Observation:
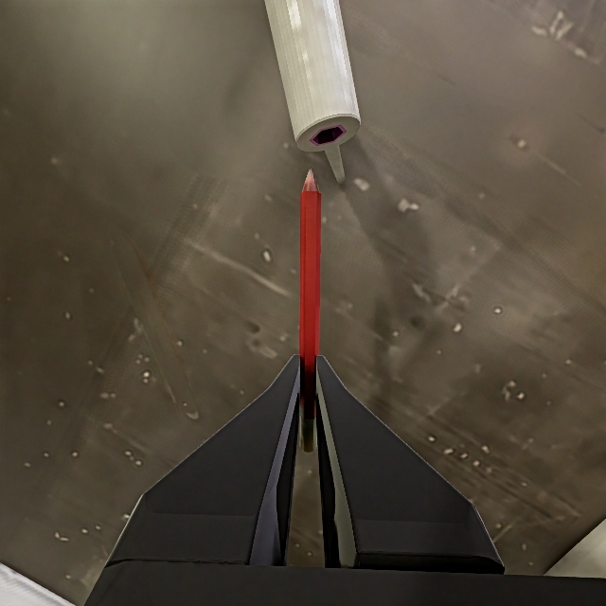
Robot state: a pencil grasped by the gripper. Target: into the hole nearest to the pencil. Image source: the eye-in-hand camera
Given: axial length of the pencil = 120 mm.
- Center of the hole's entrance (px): [328, 136]
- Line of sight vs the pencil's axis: 70 degrees
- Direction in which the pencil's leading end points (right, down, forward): [0.01, -0.99, -0.13]
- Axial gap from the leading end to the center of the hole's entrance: 3 mm
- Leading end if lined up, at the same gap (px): [329, 144]
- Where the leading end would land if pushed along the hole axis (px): [309, 159]
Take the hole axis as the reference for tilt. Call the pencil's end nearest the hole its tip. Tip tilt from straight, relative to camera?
3° away from the camera.
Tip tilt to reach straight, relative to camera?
3° toward the camera.
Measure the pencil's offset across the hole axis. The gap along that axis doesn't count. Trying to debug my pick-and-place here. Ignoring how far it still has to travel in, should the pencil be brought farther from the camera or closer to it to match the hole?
Closer
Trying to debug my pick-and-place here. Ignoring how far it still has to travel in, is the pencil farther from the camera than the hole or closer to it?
Farther
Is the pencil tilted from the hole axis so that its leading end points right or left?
Right
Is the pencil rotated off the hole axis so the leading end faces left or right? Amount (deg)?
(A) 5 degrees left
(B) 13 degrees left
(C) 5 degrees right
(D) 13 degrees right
D
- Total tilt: 14 degrees
